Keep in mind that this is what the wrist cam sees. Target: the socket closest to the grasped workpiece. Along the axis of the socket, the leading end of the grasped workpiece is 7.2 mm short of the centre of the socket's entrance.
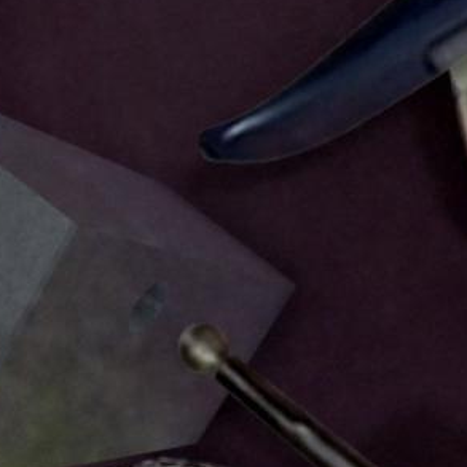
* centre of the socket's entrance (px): (148, 307)
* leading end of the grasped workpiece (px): (184, 332)
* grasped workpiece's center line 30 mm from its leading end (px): (307, 431)
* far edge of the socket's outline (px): (158, 314)
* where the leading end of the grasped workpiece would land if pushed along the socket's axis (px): (154, 309)

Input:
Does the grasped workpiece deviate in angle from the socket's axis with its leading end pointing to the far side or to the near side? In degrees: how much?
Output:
near side, 5 degrees

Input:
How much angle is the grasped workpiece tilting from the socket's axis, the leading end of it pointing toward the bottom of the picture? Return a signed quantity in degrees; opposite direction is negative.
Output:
-1

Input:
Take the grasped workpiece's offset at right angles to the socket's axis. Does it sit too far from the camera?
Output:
Yes.

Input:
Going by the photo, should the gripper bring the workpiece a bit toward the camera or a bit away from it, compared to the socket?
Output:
A bit toward the camera, 3 mm.
